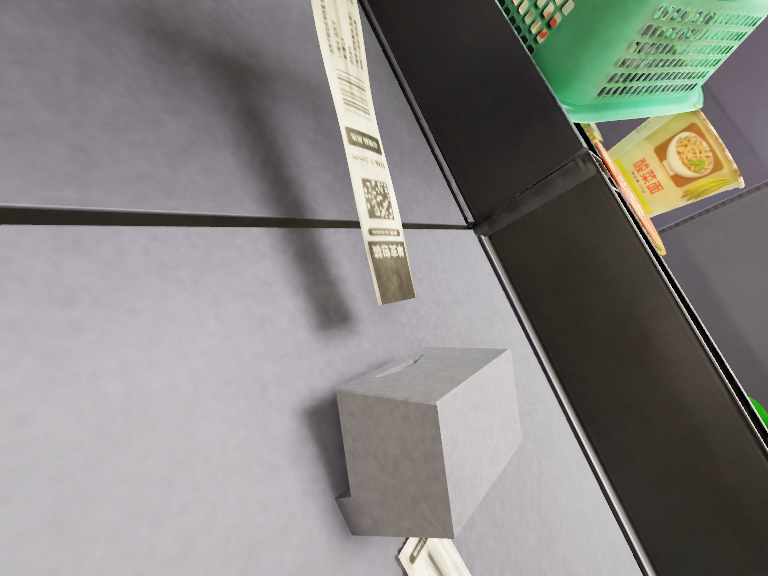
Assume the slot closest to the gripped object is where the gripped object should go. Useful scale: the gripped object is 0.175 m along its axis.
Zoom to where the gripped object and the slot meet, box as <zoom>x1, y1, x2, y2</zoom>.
<zoom>170, 20, 560, 410</zoom>
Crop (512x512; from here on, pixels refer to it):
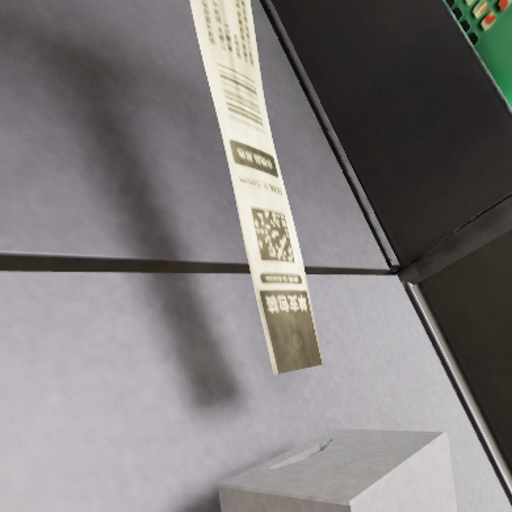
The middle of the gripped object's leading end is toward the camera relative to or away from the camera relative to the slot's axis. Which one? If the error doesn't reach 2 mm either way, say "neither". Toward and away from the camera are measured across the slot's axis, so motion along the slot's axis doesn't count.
away
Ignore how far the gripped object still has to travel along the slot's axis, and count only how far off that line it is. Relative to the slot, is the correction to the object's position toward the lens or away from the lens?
Toward the lens
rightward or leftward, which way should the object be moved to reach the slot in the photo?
leftward
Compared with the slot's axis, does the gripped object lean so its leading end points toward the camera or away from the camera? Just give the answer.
toward
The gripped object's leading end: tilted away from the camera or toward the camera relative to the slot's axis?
toward
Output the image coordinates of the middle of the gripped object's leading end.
[302, 369]
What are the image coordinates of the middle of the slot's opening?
[309, 453]
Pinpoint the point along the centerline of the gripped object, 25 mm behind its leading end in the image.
[285, 289]
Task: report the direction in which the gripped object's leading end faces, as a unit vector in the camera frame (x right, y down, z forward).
[0.20, 0.98, -0.04]
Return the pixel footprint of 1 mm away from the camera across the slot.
0.9
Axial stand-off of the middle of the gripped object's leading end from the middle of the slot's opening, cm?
2.49 cm
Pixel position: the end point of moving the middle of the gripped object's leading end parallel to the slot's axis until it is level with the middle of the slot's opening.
[313, 449]
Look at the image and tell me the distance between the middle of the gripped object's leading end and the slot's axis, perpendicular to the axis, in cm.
0.42
